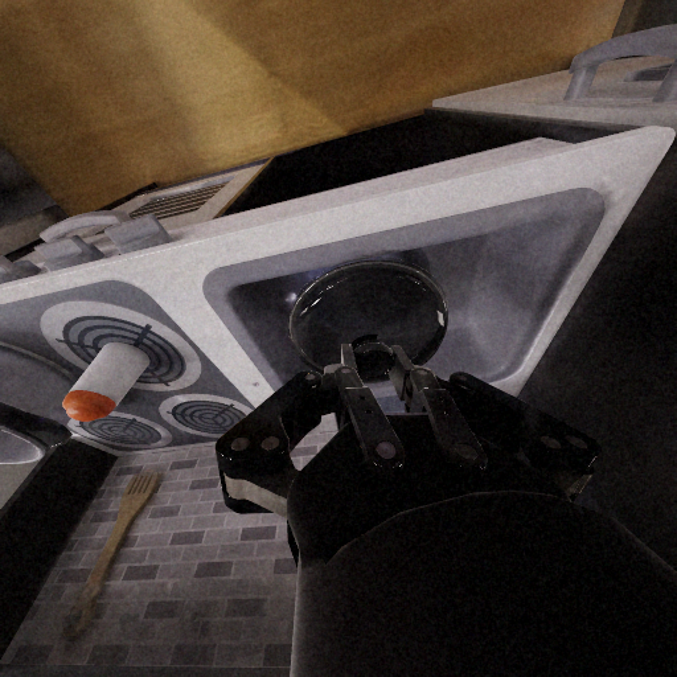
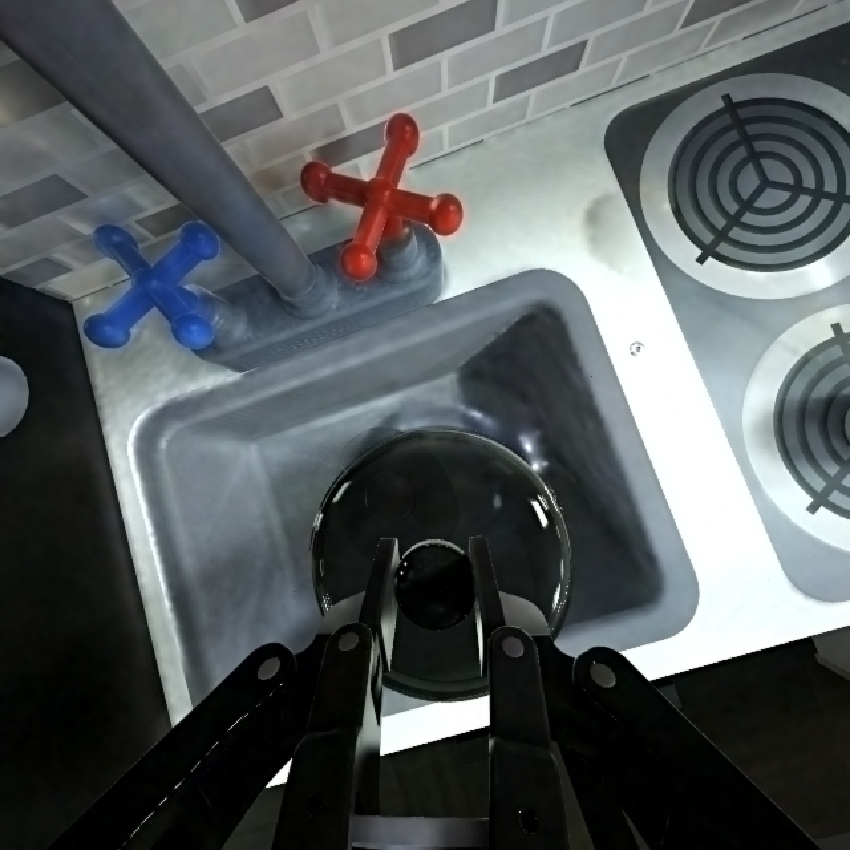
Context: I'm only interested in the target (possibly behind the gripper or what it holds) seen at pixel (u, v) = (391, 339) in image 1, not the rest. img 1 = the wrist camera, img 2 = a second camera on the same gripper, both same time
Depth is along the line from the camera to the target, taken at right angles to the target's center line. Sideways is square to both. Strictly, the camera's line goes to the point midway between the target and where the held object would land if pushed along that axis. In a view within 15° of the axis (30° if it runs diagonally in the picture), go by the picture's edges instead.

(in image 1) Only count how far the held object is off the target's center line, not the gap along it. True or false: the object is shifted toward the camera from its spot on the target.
True
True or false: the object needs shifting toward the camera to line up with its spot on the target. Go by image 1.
False
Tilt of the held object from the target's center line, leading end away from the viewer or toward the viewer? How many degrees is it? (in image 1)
0°
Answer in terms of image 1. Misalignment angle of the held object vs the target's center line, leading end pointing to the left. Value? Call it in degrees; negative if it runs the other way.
0
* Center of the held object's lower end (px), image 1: (366, 329)
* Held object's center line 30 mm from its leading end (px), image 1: (371, 359)
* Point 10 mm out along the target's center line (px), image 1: (393, 348)
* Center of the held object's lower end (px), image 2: (439, 554)
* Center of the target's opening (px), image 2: (387, 508)
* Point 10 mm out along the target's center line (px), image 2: (383, 512)
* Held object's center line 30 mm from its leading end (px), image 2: (435, 581)
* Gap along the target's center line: 9 mm
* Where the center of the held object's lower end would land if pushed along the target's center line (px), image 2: (439, 548)
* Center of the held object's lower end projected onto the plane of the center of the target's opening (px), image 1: (365, 321)
